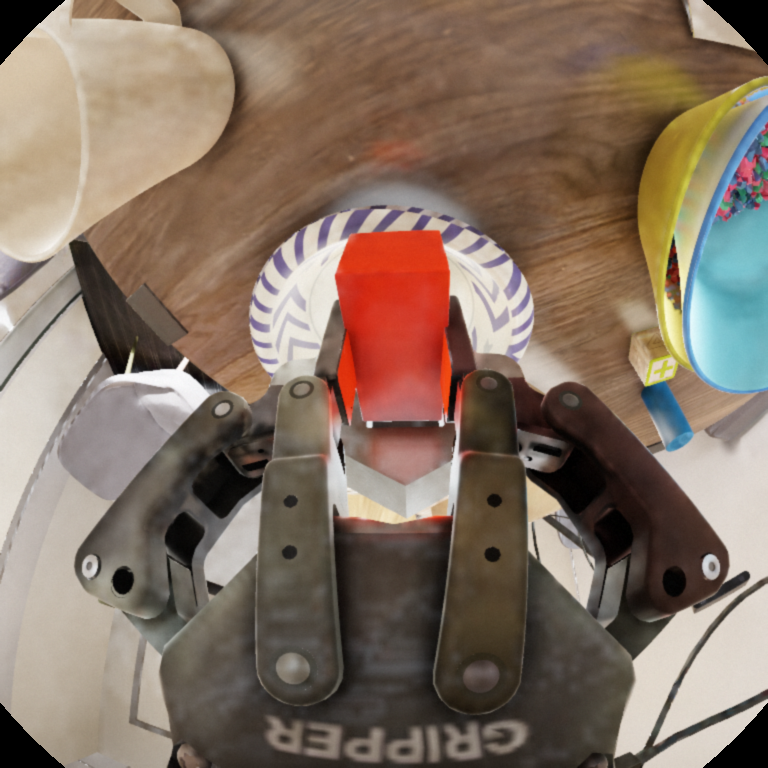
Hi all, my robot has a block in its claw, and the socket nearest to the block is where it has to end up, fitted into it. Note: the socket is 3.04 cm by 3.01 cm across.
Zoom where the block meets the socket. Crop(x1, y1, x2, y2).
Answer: crop(240, 140, 560, 460)
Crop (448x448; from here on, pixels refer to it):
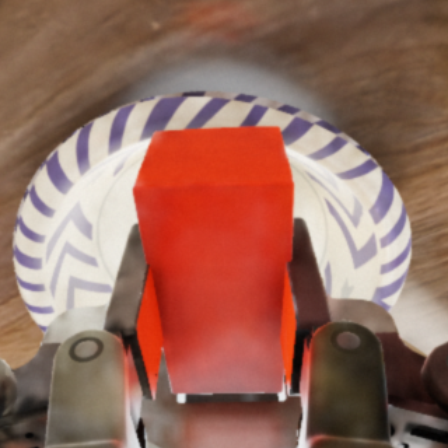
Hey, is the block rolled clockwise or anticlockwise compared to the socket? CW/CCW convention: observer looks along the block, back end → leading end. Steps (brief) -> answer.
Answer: Across its leading end, its midline runs from (175, 354) to (280, 353)
Matched to the socket, that would run from (175, 355) to (280, 352)
So it's rolled about 2° clockwise
Answer: Clockwise
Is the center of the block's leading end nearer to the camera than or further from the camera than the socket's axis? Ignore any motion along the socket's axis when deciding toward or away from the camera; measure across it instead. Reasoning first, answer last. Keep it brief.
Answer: Leading end at (227, 353), socket at (230, 360)
Gap along the axis ≈ 6.0 mm
Pushed straight in, it lands at (227, 367)
Its miss has a component of 6.9 px nearer to the camera
Scale that way ≈ 2.61 px/mm
Offset = 6.9 / 2.61 = 2.6 mm
Answer: Nearer
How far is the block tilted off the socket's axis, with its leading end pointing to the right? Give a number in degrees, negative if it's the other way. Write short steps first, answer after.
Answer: Leading end at (227, 353)
50 mm back along its center line: (216, 194)
If it were straight, that would be at (219, 196)
The difference has a component of 2.6 px to the left
At about 4.71 px/mm, that's 2.6 / 4.71 = 0.6 mm
Its back end leans asin(0.6 / 50) = 1° that way, so its leading end points to the right
Answer: +1
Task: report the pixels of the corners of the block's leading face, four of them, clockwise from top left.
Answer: (179, 319), (277, 317), (282, 394), (169, 395)
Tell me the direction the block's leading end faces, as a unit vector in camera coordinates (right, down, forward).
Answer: [0.08, 0.70, 0.71]
